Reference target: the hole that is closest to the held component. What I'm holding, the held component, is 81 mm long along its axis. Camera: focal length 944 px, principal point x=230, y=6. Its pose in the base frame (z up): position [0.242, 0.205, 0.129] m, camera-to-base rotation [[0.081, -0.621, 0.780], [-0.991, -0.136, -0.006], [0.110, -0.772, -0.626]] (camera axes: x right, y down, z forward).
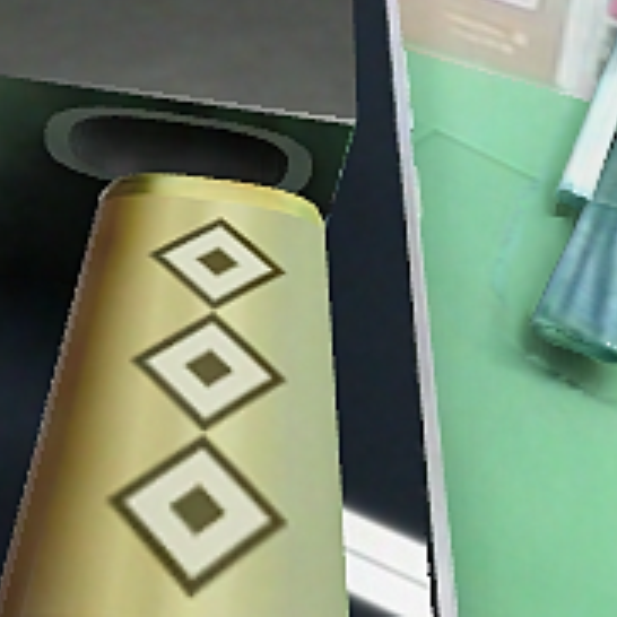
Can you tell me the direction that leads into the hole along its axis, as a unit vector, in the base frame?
[1.00, 0.00, 0.00]
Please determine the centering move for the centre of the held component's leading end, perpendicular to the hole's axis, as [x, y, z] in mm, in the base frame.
[0.0, 4.8, -6.0]
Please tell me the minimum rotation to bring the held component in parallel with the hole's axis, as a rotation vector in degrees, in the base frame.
[0, -11, -1]
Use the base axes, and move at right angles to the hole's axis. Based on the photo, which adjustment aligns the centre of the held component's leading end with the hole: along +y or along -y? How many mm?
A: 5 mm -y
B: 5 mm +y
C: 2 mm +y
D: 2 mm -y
B
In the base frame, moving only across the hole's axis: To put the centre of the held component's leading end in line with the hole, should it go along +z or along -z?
-z
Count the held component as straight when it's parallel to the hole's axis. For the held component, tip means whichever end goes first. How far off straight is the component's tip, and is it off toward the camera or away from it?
11°, away from the camera
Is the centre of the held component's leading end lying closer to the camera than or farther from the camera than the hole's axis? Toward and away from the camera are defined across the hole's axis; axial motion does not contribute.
closer
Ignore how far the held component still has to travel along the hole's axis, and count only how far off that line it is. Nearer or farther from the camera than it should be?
nearer
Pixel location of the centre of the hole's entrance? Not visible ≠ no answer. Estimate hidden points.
x=178, y=154
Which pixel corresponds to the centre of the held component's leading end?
x=212, y=205
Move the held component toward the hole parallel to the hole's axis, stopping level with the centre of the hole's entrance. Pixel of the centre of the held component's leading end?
x=222, y=125
